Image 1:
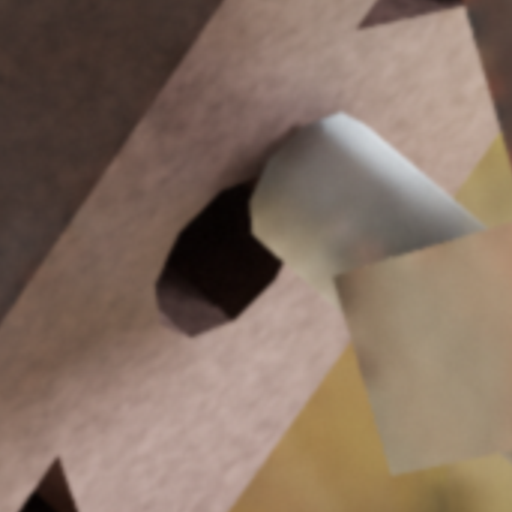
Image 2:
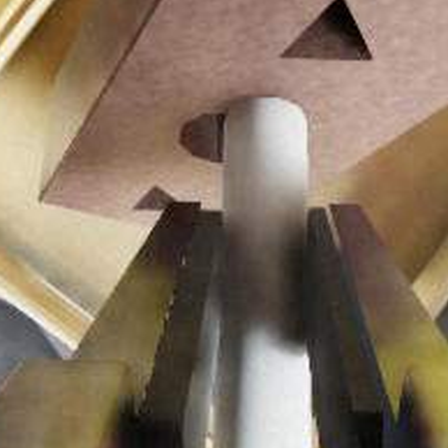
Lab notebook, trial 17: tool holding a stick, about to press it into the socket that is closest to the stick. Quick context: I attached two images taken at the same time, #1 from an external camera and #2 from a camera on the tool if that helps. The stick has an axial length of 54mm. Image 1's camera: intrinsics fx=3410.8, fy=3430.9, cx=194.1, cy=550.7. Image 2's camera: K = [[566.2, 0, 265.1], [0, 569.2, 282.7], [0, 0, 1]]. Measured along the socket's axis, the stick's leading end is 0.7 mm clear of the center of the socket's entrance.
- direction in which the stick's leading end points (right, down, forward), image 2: [0.01, -0.96, 0.29]
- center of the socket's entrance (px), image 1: (228, 257)
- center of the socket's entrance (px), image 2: (225, 139)
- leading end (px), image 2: (265, 121)
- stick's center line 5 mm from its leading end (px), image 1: (350, 215)
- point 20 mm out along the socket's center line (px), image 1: (397, 399)

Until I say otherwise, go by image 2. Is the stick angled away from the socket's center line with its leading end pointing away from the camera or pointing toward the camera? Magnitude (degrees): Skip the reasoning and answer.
1 degree toward
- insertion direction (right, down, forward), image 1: [-0.64, -0.58, 0.51]
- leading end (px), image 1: (309, 180)
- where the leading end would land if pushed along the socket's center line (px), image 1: (303, 175)
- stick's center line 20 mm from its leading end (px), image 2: (263, 248)
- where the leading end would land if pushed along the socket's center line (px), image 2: (265, 117)

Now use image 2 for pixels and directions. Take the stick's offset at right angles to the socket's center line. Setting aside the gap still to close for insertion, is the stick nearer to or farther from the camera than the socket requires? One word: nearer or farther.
nearer

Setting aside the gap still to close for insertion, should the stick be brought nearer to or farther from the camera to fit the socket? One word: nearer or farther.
farther

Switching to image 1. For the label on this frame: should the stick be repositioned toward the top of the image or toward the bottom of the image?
Bottom

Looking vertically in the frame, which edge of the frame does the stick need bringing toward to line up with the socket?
The bottom edge
